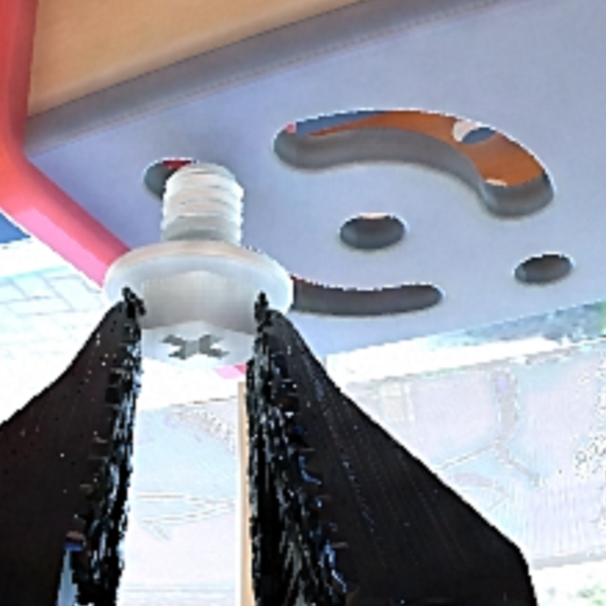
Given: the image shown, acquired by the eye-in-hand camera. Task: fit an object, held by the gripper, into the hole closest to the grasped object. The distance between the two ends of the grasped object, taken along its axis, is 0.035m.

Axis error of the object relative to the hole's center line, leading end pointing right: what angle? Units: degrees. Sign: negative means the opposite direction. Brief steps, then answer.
Leading end at (201, 181)
30 mm back along its center line: (195, 321)
If it were straight, that would be at (194, 320)
The difference has a component of 0.4 px right
At about 5.63 px/mm, that's 0.4 / 5.63 = 0.1 mm
Its back end leans asin(0.1 / 30) = 0° that way
=> 0

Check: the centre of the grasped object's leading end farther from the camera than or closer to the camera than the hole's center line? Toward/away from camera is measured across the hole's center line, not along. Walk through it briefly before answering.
Leading end at (201, 181), hole at (180, 182)
Gap along the axis ≈ 6.8 mm
Pushed straight in, it lands at (203, 153)
Its miss has a component of 29.9 px closer to the camera
Scale that way ≈ 2.85 px/mm
Offset = 29.9 / 2.85 = 10.5 mm
=> closer

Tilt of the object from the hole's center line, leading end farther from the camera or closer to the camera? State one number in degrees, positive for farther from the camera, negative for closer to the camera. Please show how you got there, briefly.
If it were straight, the object would be seen about 55° from end-on
It's seen about 56° from end-on
Its back end leans 56 - 55 = 1° farther from the camera, so its leading end points closer to the camera
=> -1

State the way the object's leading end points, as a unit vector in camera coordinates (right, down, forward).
[0.01, -0.86, 0.51]

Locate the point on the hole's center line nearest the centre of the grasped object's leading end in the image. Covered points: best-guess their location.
(178, 209)
